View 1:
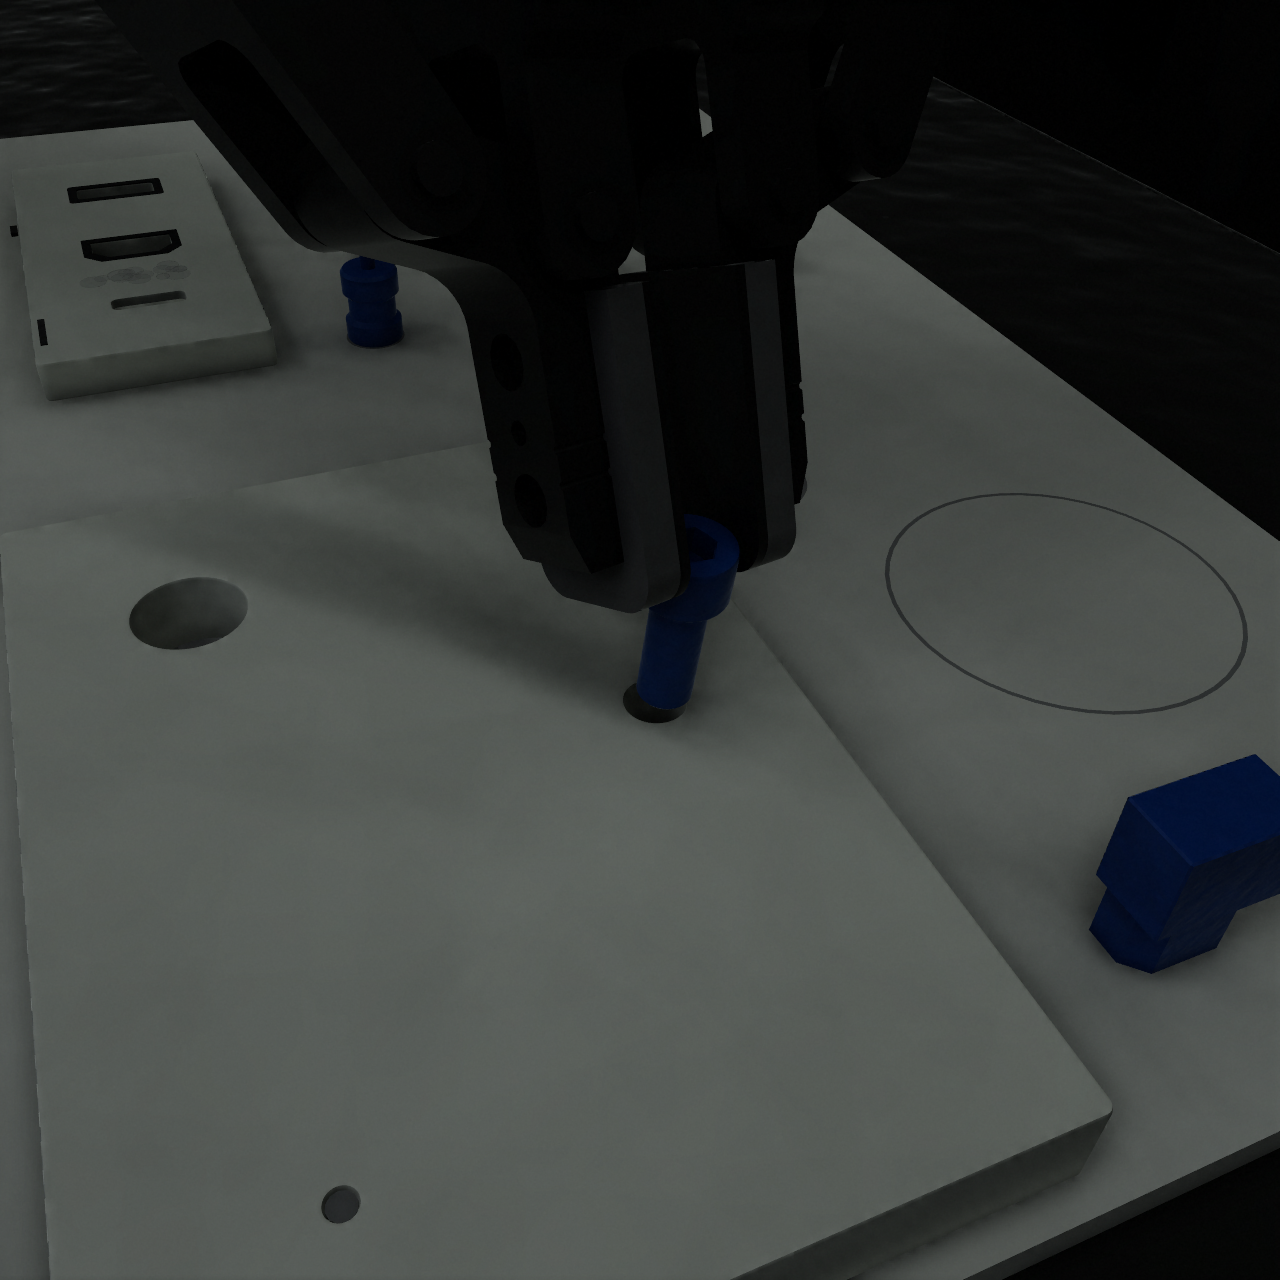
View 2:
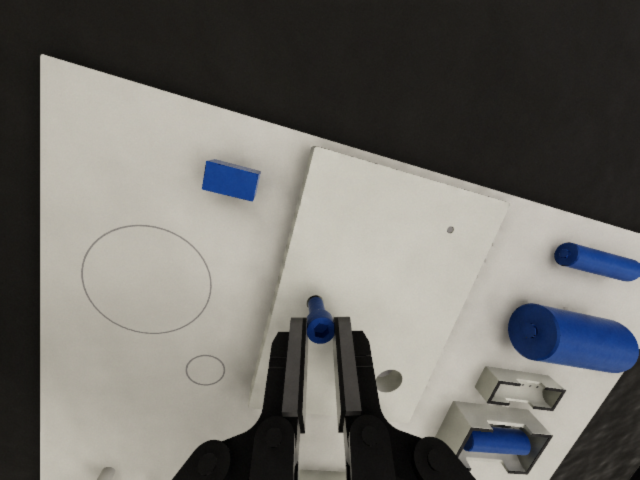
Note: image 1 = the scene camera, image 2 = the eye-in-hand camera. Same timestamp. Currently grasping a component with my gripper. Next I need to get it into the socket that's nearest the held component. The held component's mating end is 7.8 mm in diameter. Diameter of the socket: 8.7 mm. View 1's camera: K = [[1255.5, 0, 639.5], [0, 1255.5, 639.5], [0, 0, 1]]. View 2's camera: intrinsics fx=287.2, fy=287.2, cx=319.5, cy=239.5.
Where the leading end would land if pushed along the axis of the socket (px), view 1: (662, 705)
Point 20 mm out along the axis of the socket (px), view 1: (661, 588)
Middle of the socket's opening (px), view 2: (315, 303)

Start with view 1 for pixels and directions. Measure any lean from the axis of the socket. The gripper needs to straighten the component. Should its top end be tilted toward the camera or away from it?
away

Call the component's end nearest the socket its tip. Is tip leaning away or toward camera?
away

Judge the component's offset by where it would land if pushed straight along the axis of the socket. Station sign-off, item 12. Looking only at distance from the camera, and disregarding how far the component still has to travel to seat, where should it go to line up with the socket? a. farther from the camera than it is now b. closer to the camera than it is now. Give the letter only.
a

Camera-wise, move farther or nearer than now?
Farther
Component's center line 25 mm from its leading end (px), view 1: (689, 554)
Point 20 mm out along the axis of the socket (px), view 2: (320, 326)
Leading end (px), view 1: (663, 690)
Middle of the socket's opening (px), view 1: (655, 699)
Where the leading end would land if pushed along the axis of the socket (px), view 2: (314, 300)

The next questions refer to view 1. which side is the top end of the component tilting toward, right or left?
right
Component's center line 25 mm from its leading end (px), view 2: (320, 328)
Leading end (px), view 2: (315, 303)

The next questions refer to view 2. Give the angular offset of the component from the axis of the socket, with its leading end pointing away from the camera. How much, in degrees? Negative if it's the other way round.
6
